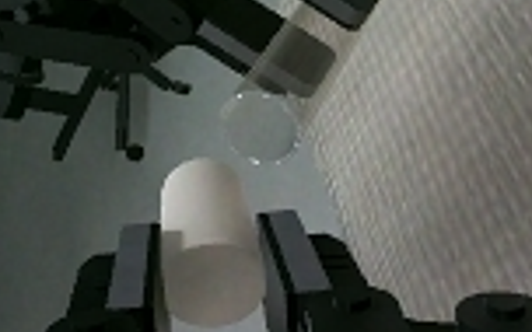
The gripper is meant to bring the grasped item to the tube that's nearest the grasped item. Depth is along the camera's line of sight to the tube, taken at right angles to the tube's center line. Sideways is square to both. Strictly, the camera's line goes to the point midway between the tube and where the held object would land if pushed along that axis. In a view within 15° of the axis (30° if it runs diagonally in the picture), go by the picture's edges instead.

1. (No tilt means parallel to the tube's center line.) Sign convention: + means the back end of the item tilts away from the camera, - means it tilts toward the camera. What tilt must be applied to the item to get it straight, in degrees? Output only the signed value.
+15
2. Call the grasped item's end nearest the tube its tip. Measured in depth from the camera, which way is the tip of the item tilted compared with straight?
Away from the camera
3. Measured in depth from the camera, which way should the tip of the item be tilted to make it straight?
Toward the camera
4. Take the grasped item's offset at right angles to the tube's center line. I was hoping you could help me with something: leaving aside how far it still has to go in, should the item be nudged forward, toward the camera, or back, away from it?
back
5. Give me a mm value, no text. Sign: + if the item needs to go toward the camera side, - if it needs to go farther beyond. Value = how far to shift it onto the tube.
-5.0
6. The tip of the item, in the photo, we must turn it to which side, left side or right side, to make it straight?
right
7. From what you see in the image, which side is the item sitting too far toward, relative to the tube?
The left
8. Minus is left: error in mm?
-2.9 mm
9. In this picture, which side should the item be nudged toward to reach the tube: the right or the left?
It should be nudged toward the right.
